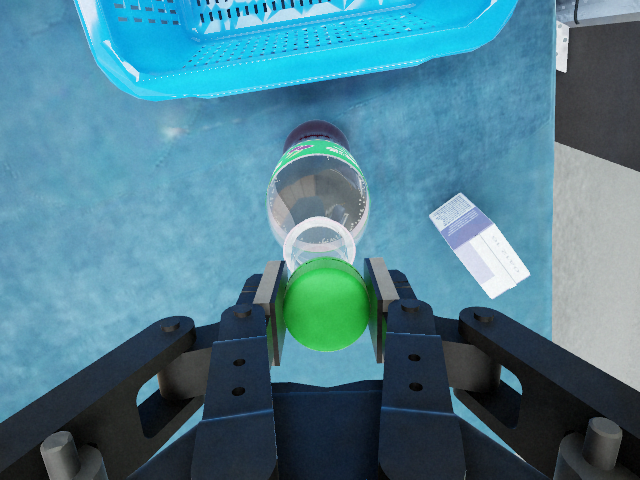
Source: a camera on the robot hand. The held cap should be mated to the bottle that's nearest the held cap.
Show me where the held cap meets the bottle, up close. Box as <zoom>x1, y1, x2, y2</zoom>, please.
<zoom>250, 240, 410, 400</zoom>
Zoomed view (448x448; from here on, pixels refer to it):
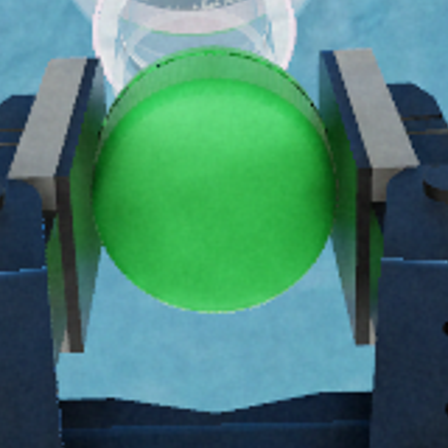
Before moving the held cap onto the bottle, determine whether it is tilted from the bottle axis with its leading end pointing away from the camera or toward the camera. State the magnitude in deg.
away, 13°
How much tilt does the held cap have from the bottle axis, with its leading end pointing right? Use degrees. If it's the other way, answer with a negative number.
0
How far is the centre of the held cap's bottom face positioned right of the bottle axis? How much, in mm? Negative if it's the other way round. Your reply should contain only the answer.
+2.1
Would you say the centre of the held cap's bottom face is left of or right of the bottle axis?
right
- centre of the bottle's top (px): (195, 82)
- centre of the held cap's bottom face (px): (212, 157)
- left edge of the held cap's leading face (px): (97, 161)
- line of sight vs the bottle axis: 28°
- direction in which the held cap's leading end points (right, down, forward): [0.00, -0.19, 0.98]
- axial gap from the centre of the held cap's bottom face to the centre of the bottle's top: 21.4 mm
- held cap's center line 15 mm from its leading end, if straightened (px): (216, 223)
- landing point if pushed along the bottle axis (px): (209, 81)
